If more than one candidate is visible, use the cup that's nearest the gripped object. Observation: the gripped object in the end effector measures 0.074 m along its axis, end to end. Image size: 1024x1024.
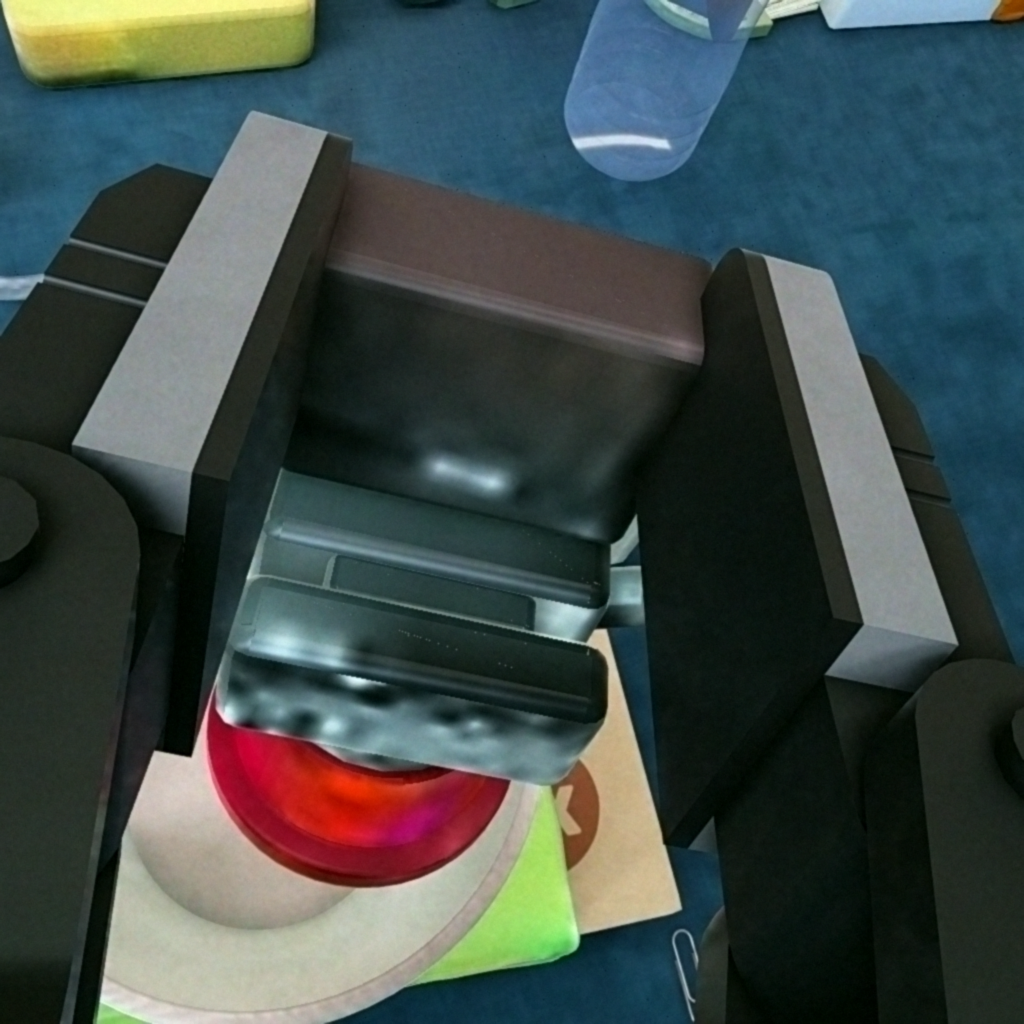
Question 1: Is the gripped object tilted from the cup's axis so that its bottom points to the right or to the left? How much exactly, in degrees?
Left, 5 degrees
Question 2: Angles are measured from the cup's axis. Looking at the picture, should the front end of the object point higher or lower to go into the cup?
higher
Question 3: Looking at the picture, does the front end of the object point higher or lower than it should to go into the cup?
lower
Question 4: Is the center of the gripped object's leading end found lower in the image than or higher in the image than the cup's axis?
Lower
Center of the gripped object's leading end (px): (360, 743)
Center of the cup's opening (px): (269, 718)
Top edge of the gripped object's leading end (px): (361, 617)
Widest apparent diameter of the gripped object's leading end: 299 px
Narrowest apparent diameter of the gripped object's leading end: 272 px
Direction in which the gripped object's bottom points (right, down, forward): [-0.26, 0.61, 0.75]
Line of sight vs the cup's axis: 10 degrees
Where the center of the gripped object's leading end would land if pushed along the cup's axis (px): (357, 751)
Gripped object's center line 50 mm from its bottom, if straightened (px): (399, 650)
